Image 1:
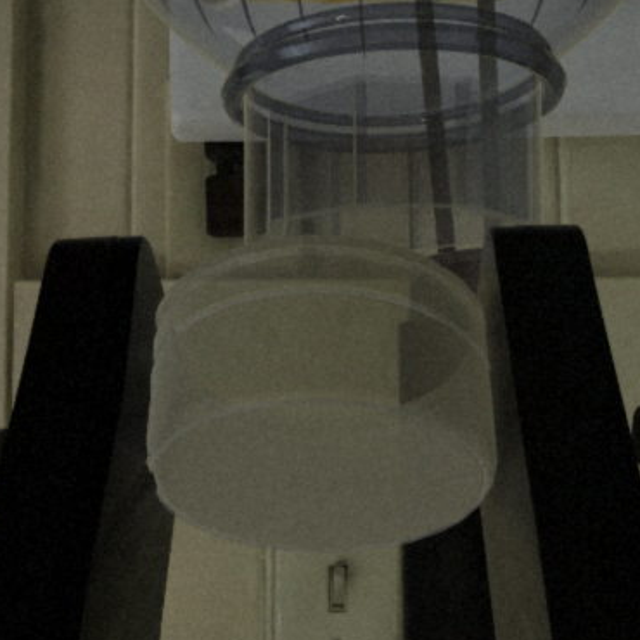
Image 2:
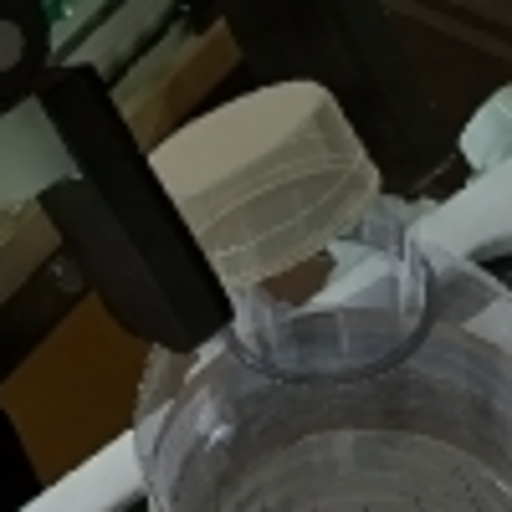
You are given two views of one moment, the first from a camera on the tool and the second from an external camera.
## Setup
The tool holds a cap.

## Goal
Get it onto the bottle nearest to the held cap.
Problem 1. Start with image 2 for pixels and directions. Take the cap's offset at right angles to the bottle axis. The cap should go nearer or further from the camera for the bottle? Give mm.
Further, 3.5 mm.
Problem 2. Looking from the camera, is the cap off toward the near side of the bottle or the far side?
Near side
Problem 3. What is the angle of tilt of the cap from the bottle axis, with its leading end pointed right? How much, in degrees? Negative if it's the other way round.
17
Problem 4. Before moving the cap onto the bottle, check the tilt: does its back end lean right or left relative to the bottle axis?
Left
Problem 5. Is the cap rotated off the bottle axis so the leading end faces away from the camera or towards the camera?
Towards
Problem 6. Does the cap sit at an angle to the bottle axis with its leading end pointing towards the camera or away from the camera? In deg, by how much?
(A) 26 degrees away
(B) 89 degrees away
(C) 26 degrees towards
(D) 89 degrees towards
C
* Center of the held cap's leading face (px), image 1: (319, 344)
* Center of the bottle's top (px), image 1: (391, 230)
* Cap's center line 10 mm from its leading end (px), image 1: (318, 450)
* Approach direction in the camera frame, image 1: [0.00, -1.00, 0.06]
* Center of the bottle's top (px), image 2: (316, 247)
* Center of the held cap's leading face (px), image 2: (270, 227)
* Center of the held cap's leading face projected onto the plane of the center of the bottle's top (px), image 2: (279, 274)
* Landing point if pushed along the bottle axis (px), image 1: (318, 231)
